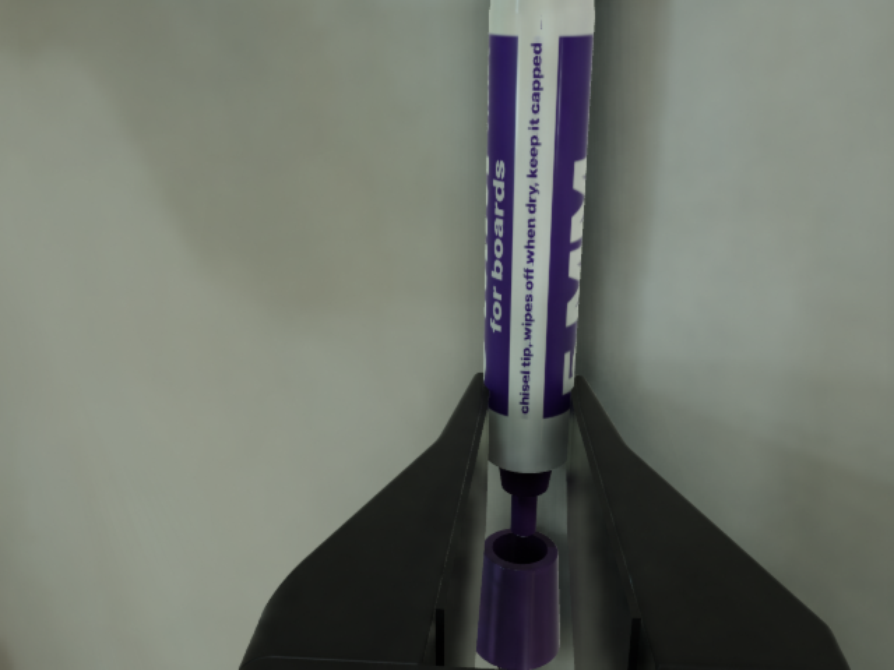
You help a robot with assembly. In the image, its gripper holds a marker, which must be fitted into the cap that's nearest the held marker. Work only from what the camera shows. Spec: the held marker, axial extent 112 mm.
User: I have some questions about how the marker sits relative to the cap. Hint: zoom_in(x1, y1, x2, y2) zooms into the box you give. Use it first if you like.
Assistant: zoom_in(390, 380, 630, 620)
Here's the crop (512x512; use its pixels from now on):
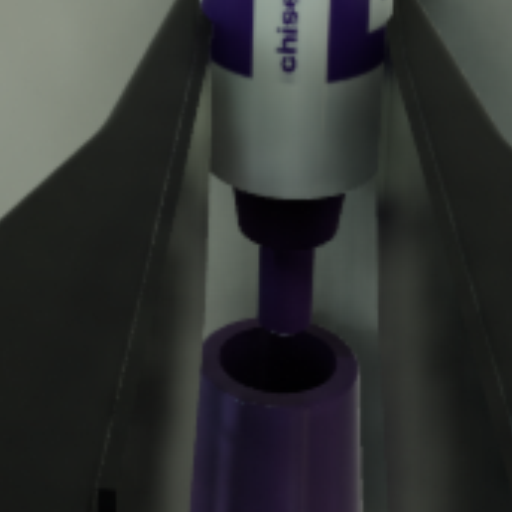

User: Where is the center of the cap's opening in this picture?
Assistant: (277, 358)

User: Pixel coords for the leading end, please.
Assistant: (283, 336)

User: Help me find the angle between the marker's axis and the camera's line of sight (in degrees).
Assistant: 56

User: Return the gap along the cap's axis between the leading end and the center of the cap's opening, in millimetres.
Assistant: 4.6

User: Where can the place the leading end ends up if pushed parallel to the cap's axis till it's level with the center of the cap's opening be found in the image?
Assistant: (281, 378)

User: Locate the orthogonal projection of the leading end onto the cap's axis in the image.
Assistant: (279, 317)

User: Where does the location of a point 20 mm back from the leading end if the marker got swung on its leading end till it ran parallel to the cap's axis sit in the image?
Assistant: (293, 142)

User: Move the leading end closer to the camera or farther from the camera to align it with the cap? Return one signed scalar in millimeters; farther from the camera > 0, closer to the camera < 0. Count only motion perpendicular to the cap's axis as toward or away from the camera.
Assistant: 3.2

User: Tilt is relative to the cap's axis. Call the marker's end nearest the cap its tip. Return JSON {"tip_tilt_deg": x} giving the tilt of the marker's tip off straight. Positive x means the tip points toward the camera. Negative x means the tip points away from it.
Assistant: {"tip_tilt_deg": -2}

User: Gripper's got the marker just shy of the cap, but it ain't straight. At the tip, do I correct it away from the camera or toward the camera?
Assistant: Toward

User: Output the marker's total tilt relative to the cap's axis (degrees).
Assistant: 2
